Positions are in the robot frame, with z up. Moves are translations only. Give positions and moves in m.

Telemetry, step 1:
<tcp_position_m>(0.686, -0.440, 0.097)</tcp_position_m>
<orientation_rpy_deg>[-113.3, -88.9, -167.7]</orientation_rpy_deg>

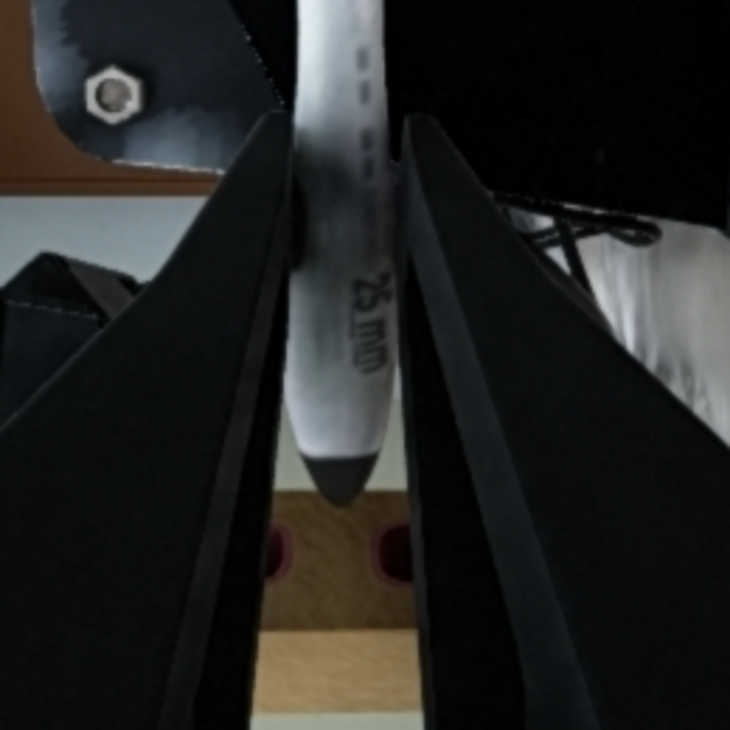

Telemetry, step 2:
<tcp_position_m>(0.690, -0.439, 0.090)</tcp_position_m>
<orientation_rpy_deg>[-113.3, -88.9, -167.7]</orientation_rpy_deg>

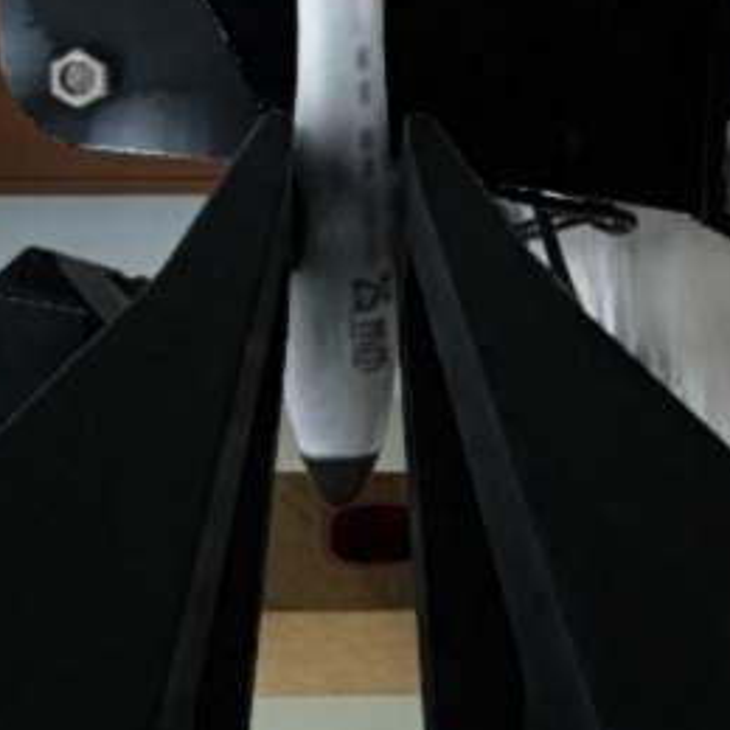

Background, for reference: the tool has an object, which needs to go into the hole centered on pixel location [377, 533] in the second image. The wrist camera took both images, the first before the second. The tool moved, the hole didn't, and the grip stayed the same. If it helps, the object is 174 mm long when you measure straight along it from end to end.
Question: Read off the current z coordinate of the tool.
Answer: 0.090

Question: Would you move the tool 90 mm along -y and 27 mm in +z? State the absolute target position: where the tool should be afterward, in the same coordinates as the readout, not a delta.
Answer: (0.690, -0.529, 0.117)
